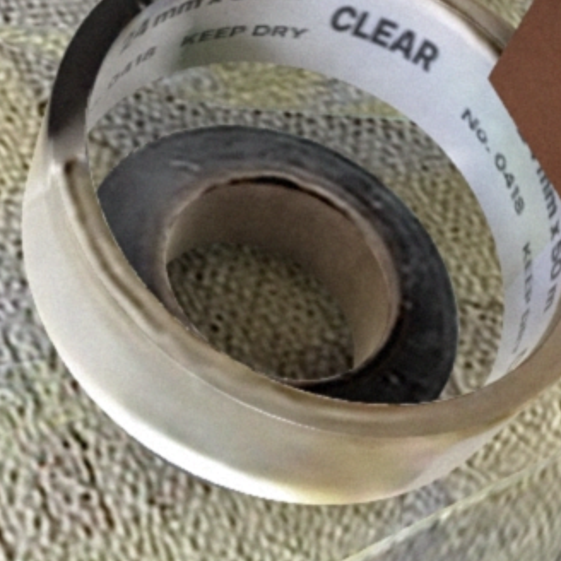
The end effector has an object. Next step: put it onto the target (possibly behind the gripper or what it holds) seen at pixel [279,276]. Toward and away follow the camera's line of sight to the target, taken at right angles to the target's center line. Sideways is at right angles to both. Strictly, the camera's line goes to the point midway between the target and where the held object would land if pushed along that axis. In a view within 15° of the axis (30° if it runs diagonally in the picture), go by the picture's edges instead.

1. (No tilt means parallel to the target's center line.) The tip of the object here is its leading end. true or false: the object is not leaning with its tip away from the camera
false
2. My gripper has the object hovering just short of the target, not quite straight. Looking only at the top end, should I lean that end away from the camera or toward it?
Away from the camera.
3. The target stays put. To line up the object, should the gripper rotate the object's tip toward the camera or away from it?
Rotate the tip 3° toward the camera.
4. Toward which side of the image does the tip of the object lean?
Left
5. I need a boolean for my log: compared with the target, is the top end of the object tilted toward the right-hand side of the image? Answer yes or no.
yes
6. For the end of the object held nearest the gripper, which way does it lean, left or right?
right
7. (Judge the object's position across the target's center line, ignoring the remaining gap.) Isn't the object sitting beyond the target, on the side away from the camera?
Yes
